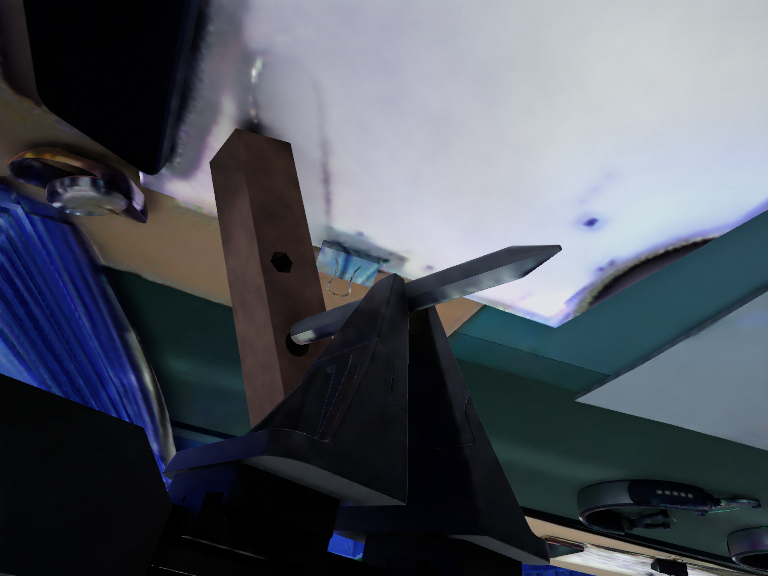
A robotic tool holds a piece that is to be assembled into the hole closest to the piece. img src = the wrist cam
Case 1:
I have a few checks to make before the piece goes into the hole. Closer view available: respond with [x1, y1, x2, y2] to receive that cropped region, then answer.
[270, 280, 370, 380]
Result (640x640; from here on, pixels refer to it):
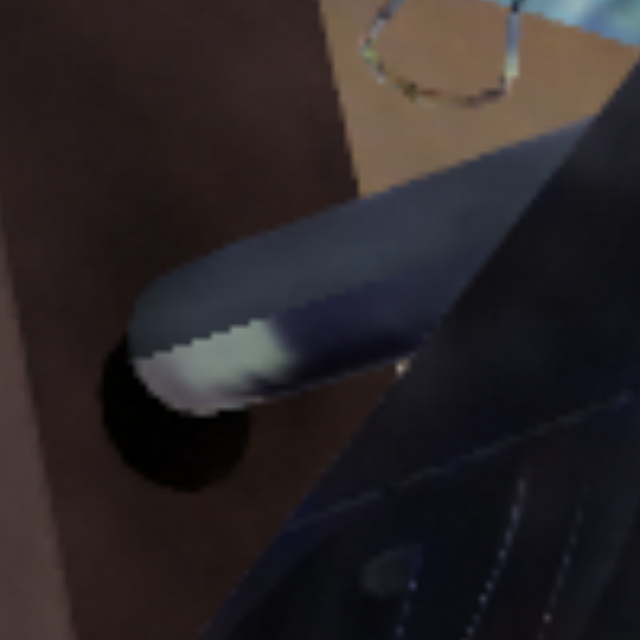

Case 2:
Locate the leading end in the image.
[184, 344]

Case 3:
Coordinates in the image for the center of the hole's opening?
[176, 406]

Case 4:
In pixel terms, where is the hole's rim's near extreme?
[110, 442]

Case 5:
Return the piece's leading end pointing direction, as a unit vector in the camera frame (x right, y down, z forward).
[-0.63, 0.24, 0.74]

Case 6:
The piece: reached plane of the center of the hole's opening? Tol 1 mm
yes

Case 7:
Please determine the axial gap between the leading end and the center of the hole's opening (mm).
0.7

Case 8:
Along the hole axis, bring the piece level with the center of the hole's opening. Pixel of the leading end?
[179, 347]

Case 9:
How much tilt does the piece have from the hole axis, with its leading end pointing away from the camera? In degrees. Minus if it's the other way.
6.0

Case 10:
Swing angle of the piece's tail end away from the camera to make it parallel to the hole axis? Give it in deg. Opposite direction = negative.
6.0

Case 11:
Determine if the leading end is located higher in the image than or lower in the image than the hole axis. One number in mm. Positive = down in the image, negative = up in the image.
-3.3

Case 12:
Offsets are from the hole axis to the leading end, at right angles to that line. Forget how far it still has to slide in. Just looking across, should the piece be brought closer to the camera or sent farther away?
closer

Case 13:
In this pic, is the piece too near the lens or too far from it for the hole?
Too far

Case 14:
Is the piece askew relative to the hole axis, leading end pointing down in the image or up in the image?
up

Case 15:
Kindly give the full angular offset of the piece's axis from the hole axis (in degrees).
8.1
